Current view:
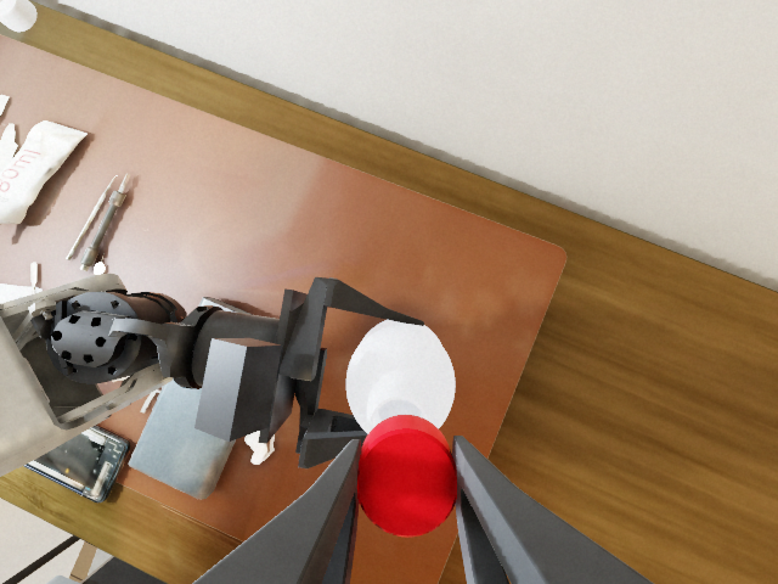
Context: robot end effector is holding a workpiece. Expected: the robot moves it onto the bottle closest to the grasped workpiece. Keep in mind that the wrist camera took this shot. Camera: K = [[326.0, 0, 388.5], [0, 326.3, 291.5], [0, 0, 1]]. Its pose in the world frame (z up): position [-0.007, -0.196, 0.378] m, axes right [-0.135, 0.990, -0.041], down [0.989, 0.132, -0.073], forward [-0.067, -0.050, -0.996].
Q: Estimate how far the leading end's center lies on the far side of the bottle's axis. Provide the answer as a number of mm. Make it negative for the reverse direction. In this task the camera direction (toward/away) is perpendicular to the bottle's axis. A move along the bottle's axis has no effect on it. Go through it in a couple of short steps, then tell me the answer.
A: Leading end at [405, 461], bottle at [399, 426]
Gap along the axis ≈ 24.3 mm
Pushed straight on, it lands at [405, 435]
Its miss has a component of 8.5 px further from the camera
Scale that way ≈ 2.48 px/mm
Offset = 8.5 / 2.48 = 3.4 mm
Answer: 3.4
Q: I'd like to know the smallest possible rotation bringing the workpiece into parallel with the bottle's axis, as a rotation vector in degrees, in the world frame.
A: [1, 1, 0]
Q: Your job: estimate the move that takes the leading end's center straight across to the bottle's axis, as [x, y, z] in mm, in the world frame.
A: [-3.1, -2.9, 0.0]
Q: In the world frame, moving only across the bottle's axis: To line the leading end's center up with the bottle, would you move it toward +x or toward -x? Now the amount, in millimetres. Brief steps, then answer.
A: Move to the right ≈ -2.5 mm, along [-0.13, 0.99, 0.00]
Move further from the camera ≈ -3.4 mm, along [0.99, 0.13, 0.00]
x: -2.5 × -0.13 + -3.4 × 0.99 = -3.0 mm
Answer: 3.0 mm -x
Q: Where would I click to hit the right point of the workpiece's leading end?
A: [451, 462]
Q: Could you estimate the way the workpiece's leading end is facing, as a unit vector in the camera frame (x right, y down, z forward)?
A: [0.02, 0.09, 1.00]
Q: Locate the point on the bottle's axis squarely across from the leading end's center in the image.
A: [398, 450]
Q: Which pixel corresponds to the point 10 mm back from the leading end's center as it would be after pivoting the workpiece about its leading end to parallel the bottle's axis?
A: [406, 475]
